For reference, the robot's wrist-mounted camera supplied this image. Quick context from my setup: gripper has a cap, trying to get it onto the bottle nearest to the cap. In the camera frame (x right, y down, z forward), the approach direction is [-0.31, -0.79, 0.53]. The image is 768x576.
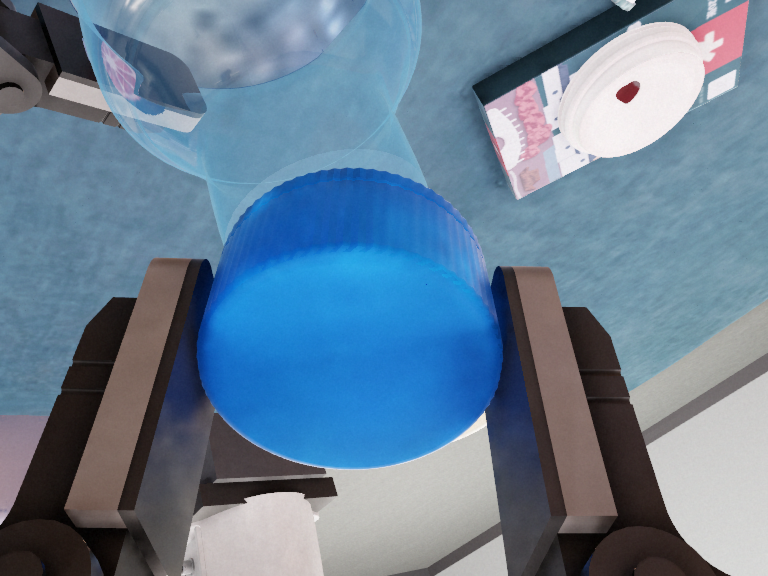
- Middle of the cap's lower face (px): (353, 285)
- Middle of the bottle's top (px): (331, 229)
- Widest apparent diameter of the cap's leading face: 265 px
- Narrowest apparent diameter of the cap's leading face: 212 px
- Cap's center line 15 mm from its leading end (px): (351, 351)
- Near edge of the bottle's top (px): (304, 157)
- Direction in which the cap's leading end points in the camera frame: [-0.02, -0.60, 0.80]
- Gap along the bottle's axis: 10 mm
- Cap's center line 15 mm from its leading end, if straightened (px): (384, 368)
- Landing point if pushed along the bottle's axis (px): (335, 237)
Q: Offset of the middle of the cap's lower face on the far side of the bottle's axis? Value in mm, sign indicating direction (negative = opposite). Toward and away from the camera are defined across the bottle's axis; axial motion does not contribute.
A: 2
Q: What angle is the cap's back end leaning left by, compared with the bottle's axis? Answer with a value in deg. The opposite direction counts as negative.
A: 13
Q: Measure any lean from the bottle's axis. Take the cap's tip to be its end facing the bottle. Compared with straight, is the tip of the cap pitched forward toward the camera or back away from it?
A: The tip is pitched back away from the camera.
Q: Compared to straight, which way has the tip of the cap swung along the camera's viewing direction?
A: Away from the camera
